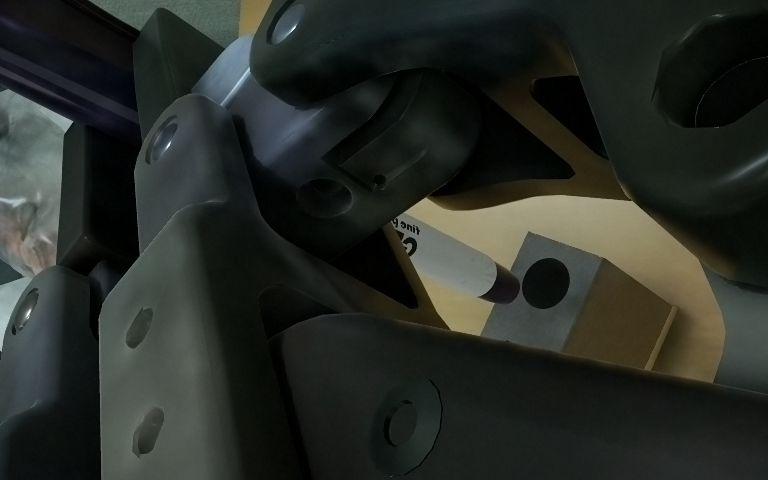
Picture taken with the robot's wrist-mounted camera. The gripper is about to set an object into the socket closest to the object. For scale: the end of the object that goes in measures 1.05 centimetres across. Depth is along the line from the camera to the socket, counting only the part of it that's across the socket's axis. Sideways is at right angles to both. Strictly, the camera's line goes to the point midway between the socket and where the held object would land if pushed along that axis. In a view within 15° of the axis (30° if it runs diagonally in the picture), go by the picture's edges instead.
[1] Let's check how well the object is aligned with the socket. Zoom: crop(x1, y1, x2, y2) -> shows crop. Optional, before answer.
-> crop(430, 180, 650, 400)
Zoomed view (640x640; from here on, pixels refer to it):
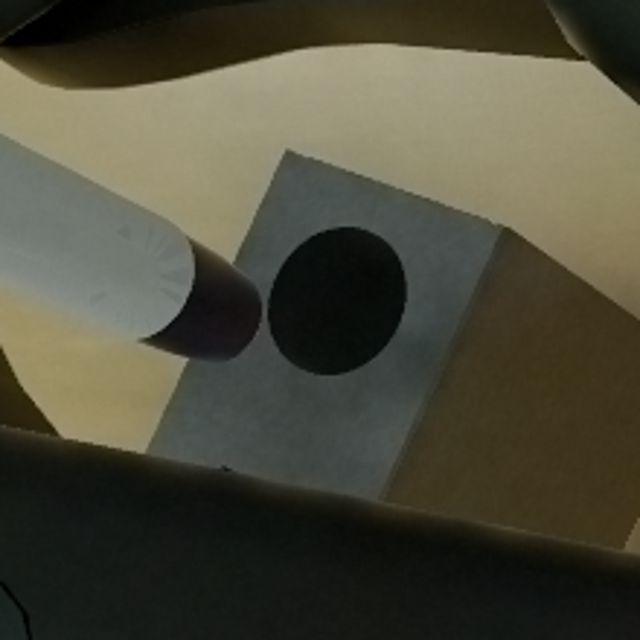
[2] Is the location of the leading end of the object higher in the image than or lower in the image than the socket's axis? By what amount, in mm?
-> lower, 6.1 mm
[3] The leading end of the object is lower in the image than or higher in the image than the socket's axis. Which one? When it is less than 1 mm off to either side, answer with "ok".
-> lower
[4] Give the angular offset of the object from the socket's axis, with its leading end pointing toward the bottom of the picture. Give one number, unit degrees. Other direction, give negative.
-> -1
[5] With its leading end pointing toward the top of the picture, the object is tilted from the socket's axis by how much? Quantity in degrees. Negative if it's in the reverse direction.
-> 1
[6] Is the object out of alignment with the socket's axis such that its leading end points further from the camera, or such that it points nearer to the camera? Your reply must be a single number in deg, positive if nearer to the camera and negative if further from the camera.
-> 0
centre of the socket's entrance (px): (335, 300)
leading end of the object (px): (232, 322)
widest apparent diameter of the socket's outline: 155 px
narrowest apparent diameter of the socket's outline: 131 px
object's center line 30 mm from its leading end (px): (27, 222)
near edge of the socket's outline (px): (395, 332)
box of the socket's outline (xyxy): [267, 226, 406, 375]
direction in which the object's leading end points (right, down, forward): [0.63, 0.30, 0.71]
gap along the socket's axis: 16.2 mm
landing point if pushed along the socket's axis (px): (323, 370)
